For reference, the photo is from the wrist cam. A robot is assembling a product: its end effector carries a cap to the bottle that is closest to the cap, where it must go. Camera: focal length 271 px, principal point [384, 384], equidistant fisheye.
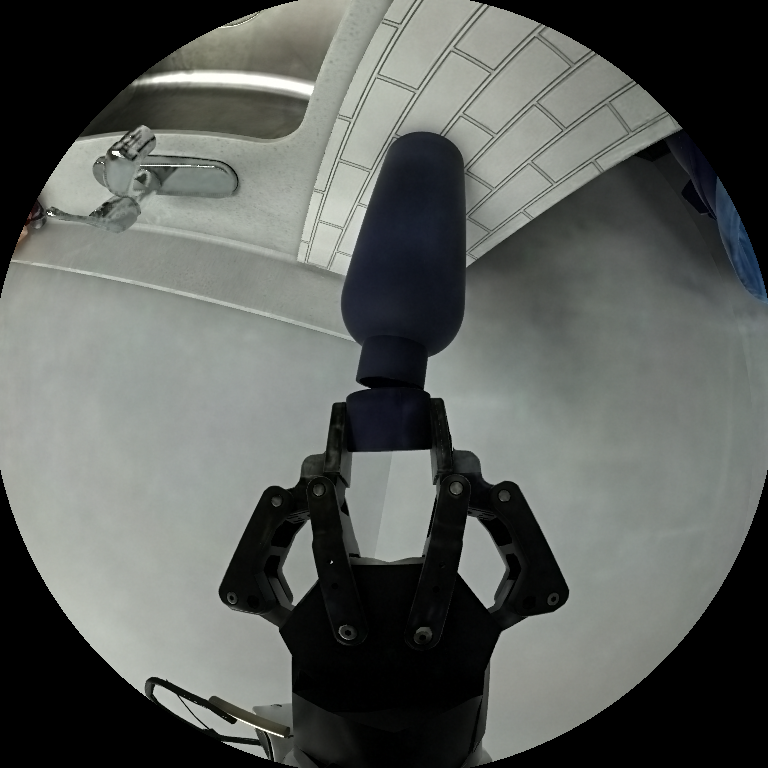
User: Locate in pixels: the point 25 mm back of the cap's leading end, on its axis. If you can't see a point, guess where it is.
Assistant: [389, 446]
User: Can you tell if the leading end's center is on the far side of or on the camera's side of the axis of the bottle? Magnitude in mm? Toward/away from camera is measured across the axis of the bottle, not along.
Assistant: Unclear from this view: somewhere between 13.0 mm to the camera's side and 2.0 mm to the camera's side. A closer look or another angle would help.
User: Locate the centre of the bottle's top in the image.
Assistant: [389, 386]
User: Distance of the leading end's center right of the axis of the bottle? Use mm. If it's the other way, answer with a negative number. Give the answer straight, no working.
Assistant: +0.3
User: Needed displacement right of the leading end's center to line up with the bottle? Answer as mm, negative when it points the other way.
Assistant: -0.3
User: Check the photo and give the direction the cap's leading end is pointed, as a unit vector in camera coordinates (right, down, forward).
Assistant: [-0.03, -0.97, 0.26]
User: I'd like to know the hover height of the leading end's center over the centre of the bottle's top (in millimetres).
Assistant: 6.8 mm
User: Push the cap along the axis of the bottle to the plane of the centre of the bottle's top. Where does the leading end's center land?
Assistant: [390, 383]
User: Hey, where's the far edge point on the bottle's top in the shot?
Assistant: [388, 392]
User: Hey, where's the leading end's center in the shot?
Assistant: [388, 396]
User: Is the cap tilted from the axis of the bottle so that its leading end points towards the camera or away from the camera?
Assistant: Away
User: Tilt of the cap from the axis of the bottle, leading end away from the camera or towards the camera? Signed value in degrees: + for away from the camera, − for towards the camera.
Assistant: +2
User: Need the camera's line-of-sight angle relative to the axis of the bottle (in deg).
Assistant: 78°
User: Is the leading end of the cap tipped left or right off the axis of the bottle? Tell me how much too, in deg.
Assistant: Left, 11°
